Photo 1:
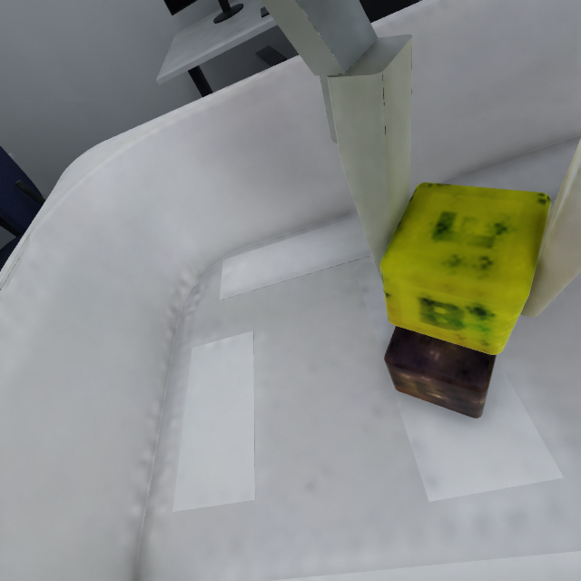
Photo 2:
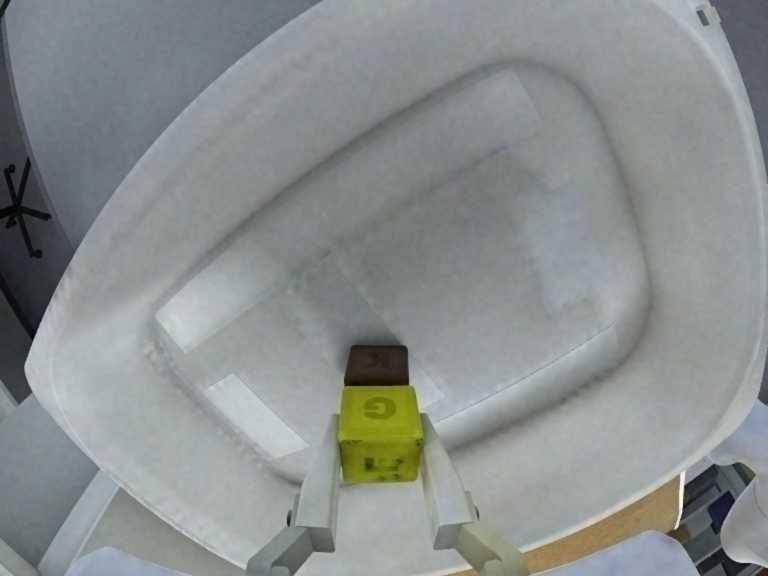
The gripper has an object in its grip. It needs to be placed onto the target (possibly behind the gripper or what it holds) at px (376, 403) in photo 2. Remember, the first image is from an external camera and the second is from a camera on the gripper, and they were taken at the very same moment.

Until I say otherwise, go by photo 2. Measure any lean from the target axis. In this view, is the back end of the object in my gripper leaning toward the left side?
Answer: No

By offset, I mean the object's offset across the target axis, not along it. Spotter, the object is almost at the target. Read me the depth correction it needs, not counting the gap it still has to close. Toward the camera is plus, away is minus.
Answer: -8 mm

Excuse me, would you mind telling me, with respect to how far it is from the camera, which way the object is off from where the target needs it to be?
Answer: Too near the camera

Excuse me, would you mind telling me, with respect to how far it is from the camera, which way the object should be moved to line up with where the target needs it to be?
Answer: Farther from the camera

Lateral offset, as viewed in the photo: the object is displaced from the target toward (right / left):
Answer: Right
